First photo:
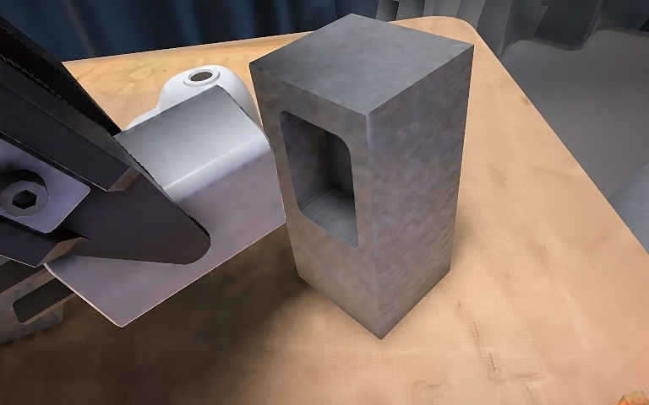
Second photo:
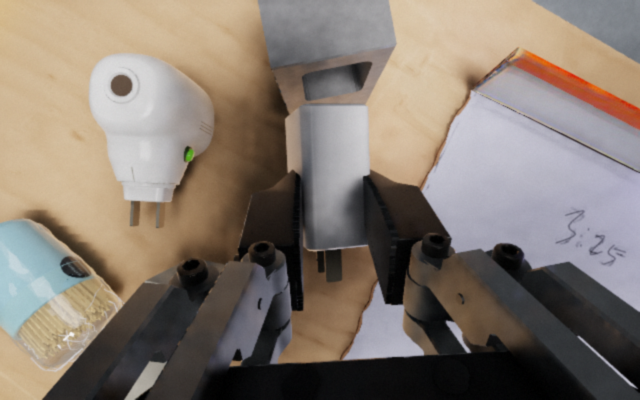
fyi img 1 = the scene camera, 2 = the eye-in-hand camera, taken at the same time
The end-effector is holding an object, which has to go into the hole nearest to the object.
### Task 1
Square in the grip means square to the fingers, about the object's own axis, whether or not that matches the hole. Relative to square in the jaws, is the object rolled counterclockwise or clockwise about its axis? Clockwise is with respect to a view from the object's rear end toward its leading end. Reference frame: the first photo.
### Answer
Clockwise
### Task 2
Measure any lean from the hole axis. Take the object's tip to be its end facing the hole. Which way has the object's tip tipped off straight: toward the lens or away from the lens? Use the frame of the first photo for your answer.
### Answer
Toward the lens, by 9.7°.
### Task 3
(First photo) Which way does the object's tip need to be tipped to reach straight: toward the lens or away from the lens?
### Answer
Away from the lens, by 9.7°.
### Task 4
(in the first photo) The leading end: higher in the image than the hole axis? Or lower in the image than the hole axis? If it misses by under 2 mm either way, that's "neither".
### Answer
Higher
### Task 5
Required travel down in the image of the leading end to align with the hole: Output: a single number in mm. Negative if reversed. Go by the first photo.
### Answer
14
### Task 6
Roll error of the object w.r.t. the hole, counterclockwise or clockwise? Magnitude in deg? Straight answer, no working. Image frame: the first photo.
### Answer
Clockwise, 14.1 degrees
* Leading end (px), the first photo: [256, 157]
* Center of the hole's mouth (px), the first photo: [319, 182]
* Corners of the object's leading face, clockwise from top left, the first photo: [216, 76], [273, 137], [290, 225], [244, 170]
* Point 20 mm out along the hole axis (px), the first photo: [261, 223]
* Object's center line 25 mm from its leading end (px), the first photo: [164, 210]
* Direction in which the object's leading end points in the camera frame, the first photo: [0.80, -0.52, 0.31]
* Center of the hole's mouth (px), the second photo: [335, 83]
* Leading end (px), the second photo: [322, 110]
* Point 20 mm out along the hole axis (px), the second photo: [344, 133]
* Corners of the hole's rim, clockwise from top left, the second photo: [301, 74], [374, 59], [361, 90], [305, 101]
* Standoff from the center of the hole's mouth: 12 mm
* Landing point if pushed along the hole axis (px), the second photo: [316, 77]
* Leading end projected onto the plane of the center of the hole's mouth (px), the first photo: [293, 134]
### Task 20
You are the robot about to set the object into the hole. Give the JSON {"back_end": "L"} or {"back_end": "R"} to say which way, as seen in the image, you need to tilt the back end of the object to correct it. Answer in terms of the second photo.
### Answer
{"back_end": "R"}
